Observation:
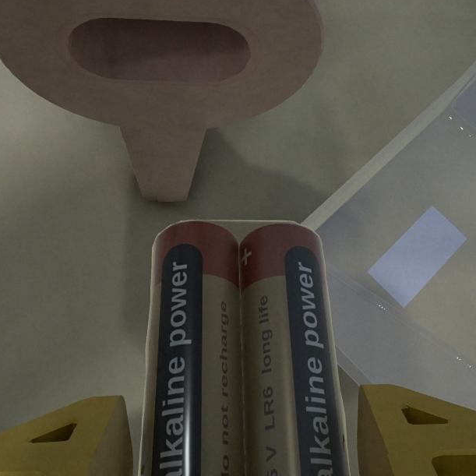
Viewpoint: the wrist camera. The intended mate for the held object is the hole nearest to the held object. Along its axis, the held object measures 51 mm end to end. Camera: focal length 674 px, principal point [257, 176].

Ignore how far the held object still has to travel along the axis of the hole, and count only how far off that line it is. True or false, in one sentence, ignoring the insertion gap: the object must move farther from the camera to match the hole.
False, it must not move farther from the camera.
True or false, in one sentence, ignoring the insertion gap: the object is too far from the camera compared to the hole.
True, it is too far from the camera.
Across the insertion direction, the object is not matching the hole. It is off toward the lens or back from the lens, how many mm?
Back from the lens, 4.6 mm.
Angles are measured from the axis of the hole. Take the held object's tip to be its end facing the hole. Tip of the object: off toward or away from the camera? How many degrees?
Away, 13°
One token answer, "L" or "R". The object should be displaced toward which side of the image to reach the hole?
L
